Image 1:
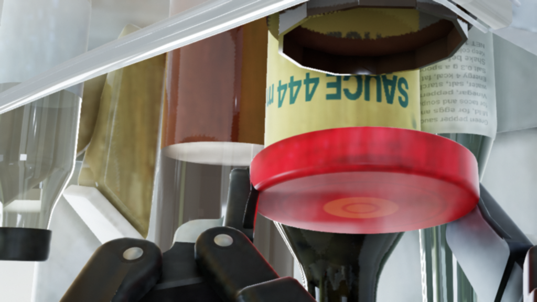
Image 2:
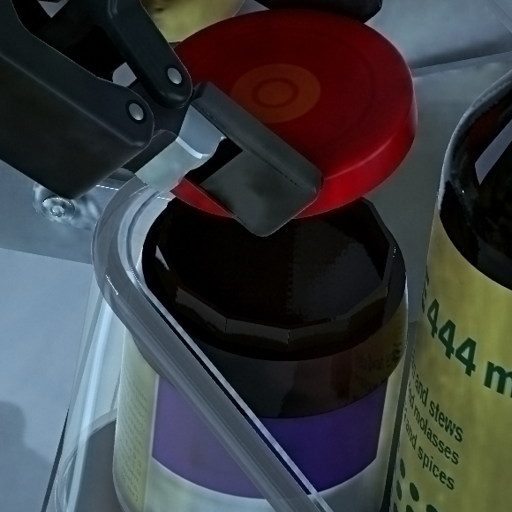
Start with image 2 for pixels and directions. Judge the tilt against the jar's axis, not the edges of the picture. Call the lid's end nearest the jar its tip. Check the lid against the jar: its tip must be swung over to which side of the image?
Left

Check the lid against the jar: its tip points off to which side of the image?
Right

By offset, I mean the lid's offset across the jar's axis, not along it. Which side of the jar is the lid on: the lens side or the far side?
the lens side

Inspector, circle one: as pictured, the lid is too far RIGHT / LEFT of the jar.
Left

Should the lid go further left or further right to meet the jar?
right
